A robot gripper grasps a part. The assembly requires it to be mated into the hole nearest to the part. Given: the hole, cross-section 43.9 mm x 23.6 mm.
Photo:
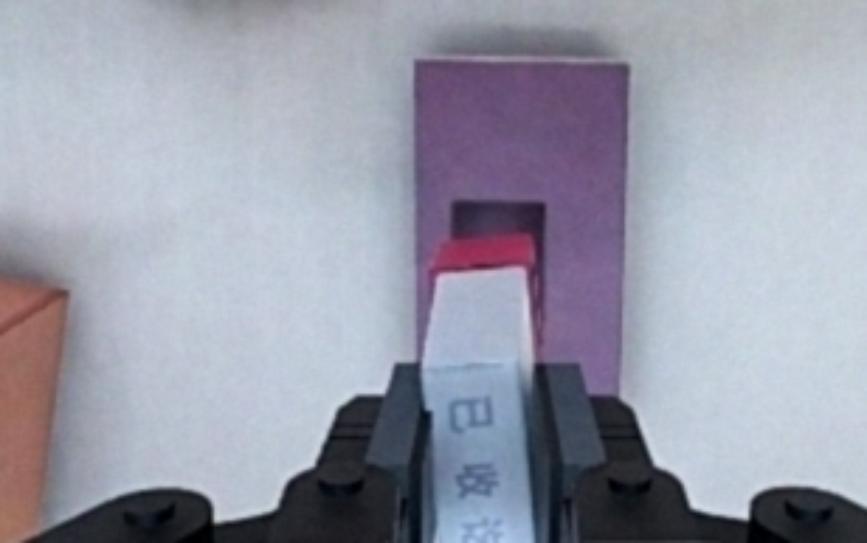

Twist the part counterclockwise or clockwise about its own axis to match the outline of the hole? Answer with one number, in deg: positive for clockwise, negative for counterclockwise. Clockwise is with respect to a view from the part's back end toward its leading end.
6

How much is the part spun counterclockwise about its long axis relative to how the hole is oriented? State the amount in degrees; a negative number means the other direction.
6

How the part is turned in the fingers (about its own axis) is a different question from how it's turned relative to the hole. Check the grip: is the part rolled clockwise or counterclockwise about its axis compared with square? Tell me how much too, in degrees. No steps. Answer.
Counterclockwise, 6°

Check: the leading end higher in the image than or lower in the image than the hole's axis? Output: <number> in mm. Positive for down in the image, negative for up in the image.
-7.1

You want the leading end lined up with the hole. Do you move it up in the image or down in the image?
Down

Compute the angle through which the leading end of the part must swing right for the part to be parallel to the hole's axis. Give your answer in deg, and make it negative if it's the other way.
-1
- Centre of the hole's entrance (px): (497, 287)
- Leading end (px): (494, 334)
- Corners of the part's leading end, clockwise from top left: (437, 241), (532, 233), (548, 424), (457, 433)
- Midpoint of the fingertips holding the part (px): (486, 444)
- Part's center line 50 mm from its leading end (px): (485, 438)
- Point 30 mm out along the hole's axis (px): (495, 322)
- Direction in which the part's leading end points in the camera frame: [-0.04, -0.17, 0.99]
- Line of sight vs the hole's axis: 15°

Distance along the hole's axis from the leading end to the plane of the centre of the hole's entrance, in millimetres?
Hard to tell when looking along the axis: roughly 42 to 69 mm. A look from the side would settle it.
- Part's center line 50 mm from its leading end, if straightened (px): (489, 440)
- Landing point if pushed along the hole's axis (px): (497, 259)
